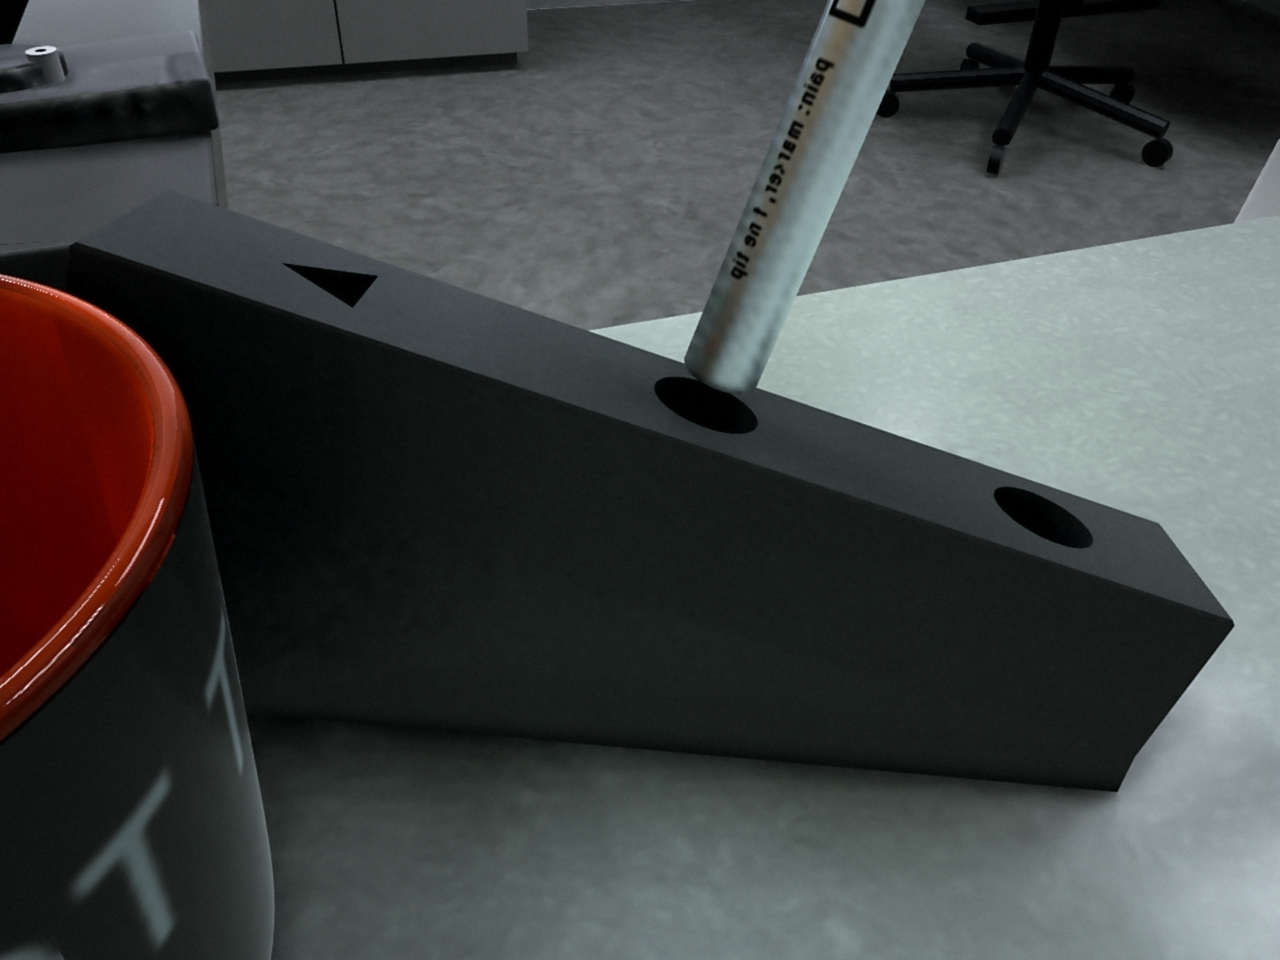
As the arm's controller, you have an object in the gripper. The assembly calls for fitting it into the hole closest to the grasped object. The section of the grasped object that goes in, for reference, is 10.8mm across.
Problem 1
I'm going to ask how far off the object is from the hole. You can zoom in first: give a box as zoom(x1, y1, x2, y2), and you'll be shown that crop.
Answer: zoom(470, 40, 960, 530)
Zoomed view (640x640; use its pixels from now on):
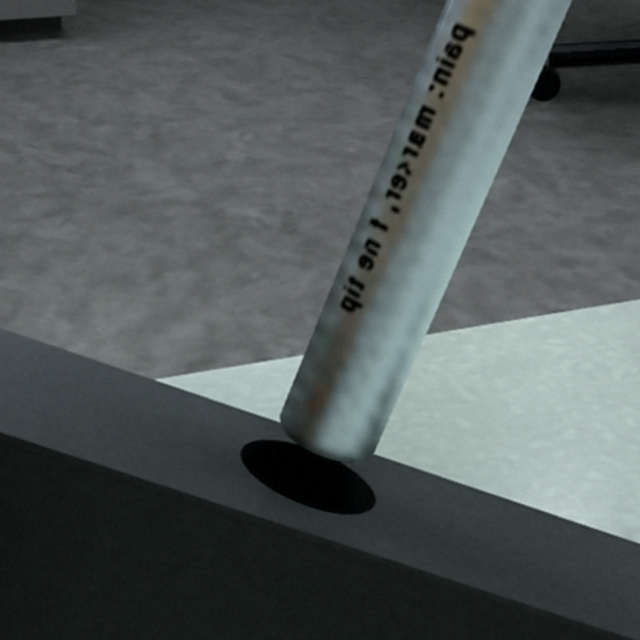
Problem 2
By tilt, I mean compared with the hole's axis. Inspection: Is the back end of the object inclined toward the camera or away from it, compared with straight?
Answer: The back end is inclined 3° away from the camera.
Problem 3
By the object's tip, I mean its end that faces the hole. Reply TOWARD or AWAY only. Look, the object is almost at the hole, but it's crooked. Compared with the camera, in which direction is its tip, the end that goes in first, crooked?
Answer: TOWARD
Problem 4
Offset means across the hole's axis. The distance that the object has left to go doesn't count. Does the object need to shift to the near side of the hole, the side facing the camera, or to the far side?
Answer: far
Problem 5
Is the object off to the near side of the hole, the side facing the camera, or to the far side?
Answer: near
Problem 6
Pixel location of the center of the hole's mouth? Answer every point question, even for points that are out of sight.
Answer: (308,475)
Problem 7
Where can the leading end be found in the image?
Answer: (323,442)
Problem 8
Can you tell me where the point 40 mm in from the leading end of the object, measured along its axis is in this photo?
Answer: (478,69)
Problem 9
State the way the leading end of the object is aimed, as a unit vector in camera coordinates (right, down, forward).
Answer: [-0.34, 0.84, 0.42]
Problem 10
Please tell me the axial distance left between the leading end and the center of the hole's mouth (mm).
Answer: 4.5 mm
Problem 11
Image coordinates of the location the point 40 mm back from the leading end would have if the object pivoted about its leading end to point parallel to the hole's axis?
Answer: (477,70)
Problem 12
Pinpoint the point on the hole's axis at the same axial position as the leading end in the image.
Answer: (323,440)
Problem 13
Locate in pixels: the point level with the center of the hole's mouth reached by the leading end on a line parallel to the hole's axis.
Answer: (308,478)
